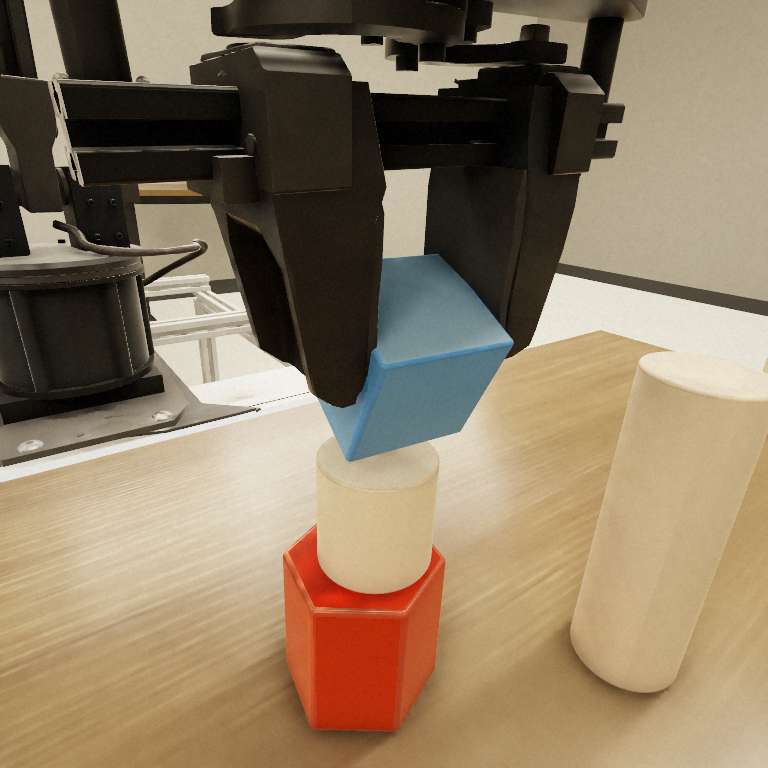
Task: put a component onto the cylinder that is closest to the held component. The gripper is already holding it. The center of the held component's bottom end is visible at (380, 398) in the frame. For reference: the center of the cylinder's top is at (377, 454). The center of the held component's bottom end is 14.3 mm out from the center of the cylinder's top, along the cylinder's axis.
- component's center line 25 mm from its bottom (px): (411, 316)
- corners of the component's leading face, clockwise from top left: (299, 364), (406, 346), (462, 432), (346, 464)
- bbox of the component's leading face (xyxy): [299, 346, 462, 464]
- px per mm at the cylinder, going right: 4.2
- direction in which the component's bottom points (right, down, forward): [-0.24, 0.65, 0.72]
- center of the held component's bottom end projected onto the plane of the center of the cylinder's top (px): (378, 453)
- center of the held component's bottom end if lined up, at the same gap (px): (379, 399)
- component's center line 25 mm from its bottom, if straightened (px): (384, 289)
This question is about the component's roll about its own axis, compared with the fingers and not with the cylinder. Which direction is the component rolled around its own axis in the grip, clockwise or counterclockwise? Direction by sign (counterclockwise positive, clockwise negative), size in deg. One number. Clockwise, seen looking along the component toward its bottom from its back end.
-7
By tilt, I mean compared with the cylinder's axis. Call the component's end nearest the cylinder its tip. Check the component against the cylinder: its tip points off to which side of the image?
Left
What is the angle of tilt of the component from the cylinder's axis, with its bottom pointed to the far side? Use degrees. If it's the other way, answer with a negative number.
25
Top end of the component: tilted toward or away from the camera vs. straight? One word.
toward
